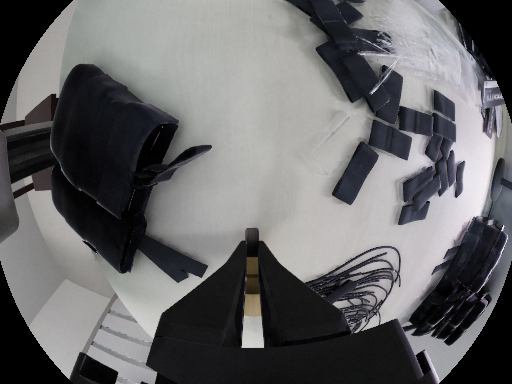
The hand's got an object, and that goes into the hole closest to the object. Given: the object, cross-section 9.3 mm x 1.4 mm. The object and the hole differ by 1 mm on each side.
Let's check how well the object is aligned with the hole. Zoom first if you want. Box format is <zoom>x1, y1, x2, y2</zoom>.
<zoom>190, 200, 290, 300</zoom>
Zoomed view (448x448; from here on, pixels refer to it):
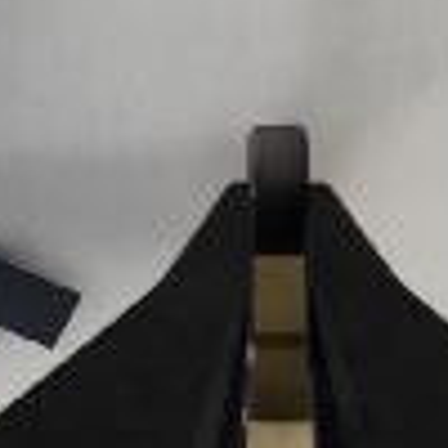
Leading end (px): (279, 254)
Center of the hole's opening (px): (282, 340)
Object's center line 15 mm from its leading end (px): (276, 160)
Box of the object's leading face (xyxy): [247, 251, 310, 256]
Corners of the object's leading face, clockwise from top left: (247, 251), (310, 251), (310, 256), (247, 256)
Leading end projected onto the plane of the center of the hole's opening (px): (280, 326)
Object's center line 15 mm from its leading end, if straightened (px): (277, 171)
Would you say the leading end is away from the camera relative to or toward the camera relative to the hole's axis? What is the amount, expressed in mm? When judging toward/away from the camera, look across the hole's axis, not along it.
3 mm away
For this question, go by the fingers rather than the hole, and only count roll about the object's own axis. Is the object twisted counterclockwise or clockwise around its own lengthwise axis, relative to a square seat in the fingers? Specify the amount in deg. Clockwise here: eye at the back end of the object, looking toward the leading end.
2° clockwise
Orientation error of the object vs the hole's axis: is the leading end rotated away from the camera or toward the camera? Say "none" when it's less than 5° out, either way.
Toward
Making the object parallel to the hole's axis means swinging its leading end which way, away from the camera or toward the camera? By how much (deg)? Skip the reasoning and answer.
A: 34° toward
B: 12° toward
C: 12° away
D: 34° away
C
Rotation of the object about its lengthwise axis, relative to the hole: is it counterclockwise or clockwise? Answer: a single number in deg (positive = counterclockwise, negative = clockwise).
-3
